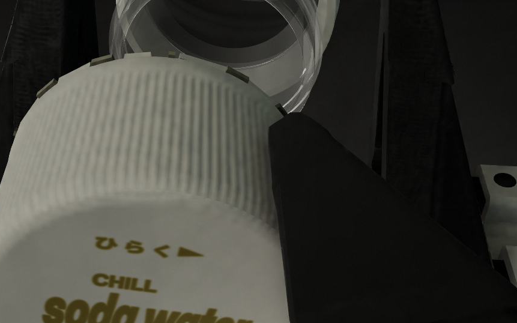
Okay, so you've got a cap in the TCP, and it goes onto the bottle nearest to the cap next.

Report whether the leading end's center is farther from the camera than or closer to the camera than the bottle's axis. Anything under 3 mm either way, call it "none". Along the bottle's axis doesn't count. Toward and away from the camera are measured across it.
Farther

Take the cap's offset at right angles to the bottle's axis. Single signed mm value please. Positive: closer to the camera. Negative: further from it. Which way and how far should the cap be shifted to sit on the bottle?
5

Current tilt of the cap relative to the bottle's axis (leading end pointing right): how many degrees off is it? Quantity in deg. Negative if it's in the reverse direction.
-7

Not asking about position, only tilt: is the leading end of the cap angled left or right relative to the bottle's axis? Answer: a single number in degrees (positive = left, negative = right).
7

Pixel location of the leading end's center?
(160, 175)

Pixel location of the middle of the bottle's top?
(212, 69)

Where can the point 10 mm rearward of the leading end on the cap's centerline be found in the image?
(155, 244)

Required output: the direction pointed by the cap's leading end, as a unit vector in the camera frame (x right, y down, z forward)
[-0.04, -0.67, 0.74]

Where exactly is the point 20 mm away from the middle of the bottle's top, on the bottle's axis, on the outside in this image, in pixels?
(189, 176)

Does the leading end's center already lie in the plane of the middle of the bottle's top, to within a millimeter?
No

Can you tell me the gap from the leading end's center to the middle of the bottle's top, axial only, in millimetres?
15

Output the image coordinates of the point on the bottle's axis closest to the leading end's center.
(195, 147)

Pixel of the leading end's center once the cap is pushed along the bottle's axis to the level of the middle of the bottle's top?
(182, 96)
